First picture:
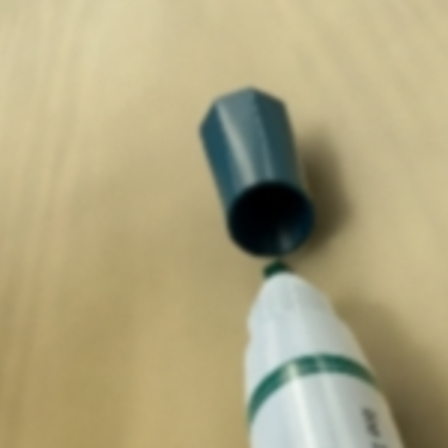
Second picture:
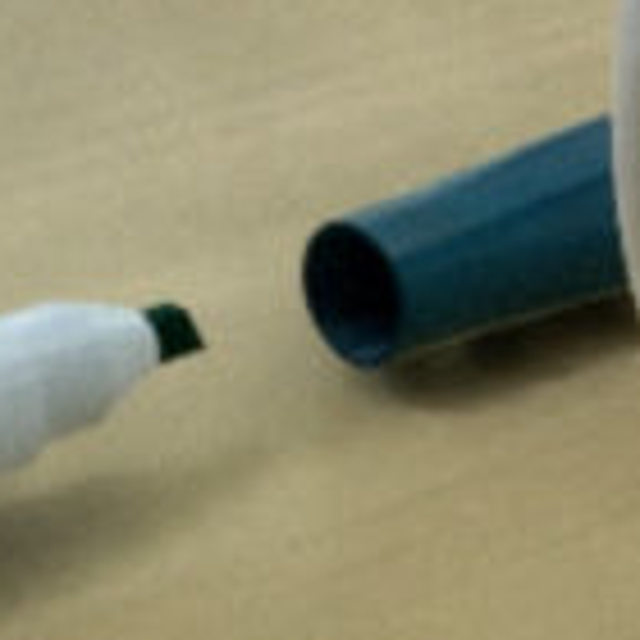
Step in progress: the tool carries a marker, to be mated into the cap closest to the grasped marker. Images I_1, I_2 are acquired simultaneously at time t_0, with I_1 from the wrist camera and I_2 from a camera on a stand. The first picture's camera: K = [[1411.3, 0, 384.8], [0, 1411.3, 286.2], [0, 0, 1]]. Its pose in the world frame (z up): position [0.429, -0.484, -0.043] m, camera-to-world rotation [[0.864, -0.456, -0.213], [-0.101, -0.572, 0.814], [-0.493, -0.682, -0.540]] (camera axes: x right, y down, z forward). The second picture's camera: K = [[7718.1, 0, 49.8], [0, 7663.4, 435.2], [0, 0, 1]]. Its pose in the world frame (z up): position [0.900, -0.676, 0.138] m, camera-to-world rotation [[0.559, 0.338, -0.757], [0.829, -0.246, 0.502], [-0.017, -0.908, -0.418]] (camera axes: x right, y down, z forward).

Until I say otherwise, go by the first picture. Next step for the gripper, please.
It's lined up and straight, so slide it straight in.
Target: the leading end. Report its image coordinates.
x=280, y=270
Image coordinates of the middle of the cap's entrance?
x=270, y=219
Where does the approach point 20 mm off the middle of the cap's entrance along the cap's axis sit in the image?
x=287, y=282
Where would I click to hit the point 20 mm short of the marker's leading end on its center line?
x=299, y=342
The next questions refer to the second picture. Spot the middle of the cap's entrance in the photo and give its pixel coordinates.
x=353, y=294
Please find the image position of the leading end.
x=198, y=330
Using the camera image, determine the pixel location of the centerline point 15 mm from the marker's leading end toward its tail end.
x=74, y=373
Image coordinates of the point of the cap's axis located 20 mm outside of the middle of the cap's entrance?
x=192, y=352
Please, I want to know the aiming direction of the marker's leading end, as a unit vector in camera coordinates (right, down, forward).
[0.76, -0.27, 0.60]
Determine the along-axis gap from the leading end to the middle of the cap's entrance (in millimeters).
19.3
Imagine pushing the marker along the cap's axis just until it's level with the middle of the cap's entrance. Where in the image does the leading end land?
x=353, y=275
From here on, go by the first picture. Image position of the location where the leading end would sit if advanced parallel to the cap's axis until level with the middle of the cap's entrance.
x=264, y=211
